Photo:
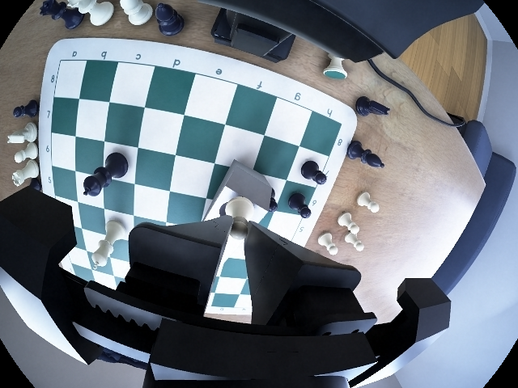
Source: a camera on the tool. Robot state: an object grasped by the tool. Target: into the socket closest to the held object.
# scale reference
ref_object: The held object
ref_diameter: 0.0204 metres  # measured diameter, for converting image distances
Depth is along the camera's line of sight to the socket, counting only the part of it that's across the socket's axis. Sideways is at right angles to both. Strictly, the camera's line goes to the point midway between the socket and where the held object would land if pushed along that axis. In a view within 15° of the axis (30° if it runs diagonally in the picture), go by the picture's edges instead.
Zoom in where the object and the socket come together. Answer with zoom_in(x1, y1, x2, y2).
zoom_in(190, 150, 290, 250)
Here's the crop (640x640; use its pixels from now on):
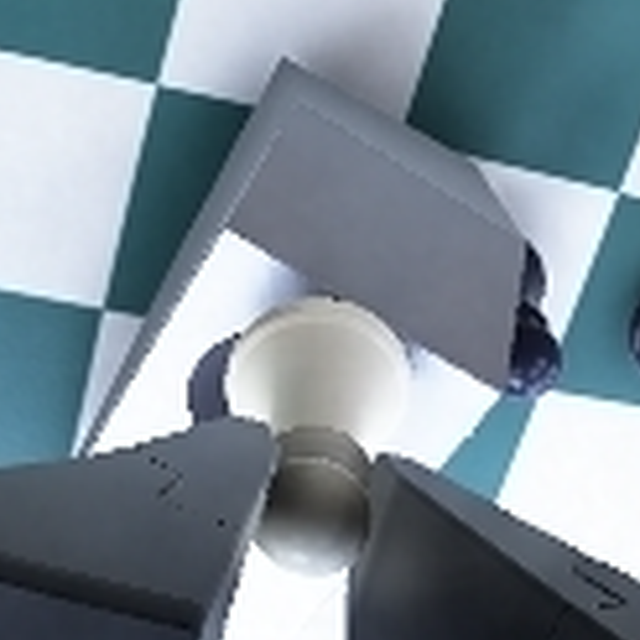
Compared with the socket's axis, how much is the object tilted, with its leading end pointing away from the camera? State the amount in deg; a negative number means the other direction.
+6
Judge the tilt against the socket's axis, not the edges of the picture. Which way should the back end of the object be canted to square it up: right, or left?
It should be canted left.
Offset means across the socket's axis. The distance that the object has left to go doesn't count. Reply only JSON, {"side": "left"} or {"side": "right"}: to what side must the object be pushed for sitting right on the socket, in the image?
{"side": "left"}
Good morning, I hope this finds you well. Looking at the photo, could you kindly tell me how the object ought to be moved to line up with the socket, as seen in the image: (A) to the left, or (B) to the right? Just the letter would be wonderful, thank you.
A
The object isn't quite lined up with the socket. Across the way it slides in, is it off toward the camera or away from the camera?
toward
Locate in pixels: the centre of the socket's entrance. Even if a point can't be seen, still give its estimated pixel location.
[277, 410]
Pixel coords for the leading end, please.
[318, 374]
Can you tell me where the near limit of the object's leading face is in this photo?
[346, 298]
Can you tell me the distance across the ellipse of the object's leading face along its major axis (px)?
181 px
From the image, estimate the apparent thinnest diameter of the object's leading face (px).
154 px
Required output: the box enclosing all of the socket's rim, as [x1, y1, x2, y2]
[187, 330, 371, 484]
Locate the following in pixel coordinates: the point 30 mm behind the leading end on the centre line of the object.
[309, 540]
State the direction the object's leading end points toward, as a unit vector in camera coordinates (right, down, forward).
[-0.05, -0.46, 0.89]
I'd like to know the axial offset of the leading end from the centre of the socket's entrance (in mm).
3.2 mm
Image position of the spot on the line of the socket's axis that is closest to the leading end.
[271, 426]
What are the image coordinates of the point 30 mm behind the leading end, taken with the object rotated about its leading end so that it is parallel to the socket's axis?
[254, 549]
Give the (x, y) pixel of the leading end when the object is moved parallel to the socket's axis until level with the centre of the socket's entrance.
[324, 358]
